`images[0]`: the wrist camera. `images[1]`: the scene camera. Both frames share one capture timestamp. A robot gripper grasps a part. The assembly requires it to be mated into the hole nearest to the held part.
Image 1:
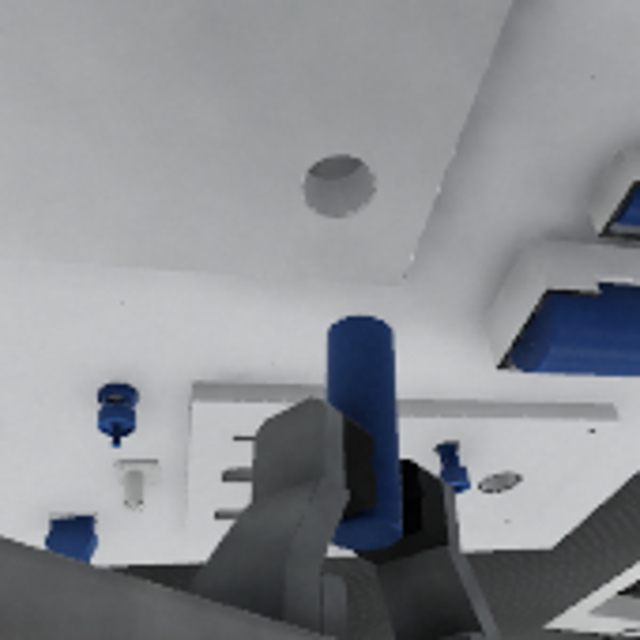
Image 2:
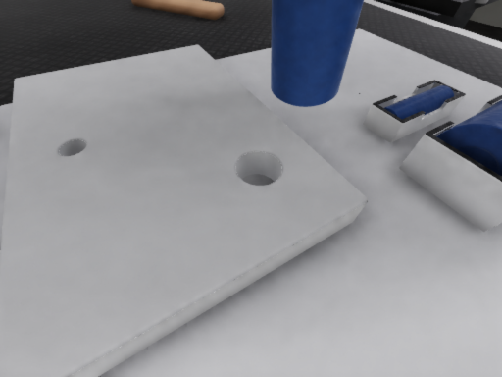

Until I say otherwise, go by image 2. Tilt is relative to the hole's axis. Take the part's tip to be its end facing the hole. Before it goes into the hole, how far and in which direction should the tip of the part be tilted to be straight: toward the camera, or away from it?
5° toward the camera
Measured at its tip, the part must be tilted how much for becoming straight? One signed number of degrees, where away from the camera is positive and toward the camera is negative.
-5°
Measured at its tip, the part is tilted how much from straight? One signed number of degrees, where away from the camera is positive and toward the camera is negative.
+5°
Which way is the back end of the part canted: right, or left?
It's canted left.
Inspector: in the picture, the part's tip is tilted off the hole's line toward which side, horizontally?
Right
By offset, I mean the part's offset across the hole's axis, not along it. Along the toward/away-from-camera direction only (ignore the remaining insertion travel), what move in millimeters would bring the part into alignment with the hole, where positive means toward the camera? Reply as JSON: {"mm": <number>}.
{"mm": -6.8}
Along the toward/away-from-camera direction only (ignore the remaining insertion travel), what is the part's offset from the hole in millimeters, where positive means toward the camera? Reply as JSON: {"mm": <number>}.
{"mm": 6.8}
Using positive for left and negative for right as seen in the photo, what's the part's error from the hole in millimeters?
-9.5 mm
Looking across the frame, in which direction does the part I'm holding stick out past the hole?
To the right.
